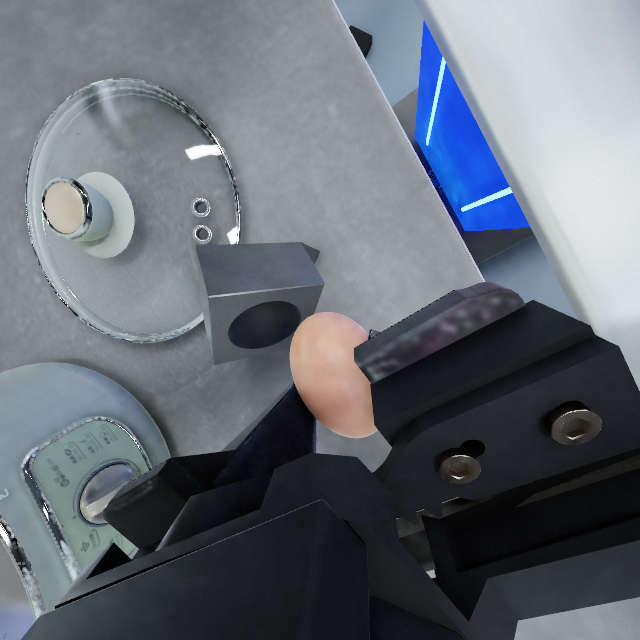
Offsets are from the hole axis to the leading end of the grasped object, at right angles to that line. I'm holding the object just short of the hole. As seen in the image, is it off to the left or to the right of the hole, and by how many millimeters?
To the right, 24.7 mm
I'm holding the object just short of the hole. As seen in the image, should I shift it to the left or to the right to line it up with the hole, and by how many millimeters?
To the left, 24.7 mm
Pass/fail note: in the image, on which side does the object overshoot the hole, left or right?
Right
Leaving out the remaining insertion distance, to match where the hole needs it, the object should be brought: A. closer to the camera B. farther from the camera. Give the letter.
B
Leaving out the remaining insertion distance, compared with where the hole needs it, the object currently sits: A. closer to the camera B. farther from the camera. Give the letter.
A
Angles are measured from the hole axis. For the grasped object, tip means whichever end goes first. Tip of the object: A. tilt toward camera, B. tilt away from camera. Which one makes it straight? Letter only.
B
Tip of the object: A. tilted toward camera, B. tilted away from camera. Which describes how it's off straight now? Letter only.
A
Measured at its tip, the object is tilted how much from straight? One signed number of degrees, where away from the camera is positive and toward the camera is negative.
-11°
